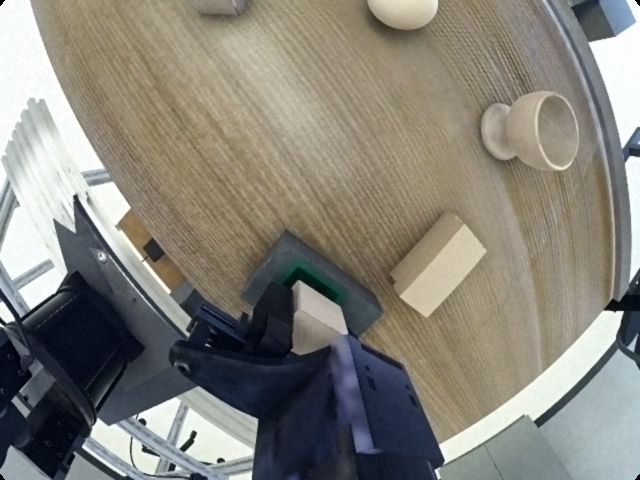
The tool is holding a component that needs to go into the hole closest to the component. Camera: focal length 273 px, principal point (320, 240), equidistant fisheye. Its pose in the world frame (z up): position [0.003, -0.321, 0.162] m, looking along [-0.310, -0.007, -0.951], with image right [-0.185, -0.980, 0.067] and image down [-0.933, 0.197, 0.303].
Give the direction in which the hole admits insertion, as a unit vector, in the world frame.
[0.00, 0.00, -1.00]
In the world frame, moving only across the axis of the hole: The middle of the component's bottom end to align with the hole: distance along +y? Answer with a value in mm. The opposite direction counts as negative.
0
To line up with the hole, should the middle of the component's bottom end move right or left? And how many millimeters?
Left, 1 mm
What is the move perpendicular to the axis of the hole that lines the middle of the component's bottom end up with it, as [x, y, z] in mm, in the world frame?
[1.7, 0.2, 0.0]
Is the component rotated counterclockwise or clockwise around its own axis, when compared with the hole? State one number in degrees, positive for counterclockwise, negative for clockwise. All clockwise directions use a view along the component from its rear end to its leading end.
1
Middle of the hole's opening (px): (303, 299)
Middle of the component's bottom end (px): (304, 312)
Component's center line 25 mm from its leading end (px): (306, 339)
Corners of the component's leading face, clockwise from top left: (298, 279), (341, 307), (310, 341), (268, 316)
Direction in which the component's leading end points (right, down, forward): [-0.08, -0.29, 0.95]
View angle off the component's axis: 32°
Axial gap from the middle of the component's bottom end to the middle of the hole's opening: 12 mm
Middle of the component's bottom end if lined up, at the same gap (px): (303, 309)
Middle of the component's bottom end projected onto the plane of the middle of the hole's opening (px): (304, 301)
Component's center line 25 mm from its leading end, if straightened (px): (305, 339)
